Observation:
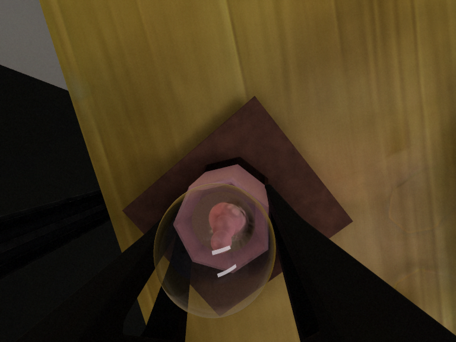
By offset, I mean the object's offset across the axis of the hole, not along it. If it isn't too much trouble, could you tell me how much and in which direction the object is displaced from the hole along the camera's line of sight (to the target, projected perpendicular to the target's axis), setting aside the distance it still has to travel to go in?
2.4 mm away from the camera

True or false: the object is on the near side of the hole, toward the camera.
False

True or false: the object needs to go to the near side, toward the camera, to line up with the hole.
True

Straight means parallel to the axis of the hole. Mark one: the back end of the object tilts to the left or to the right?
left
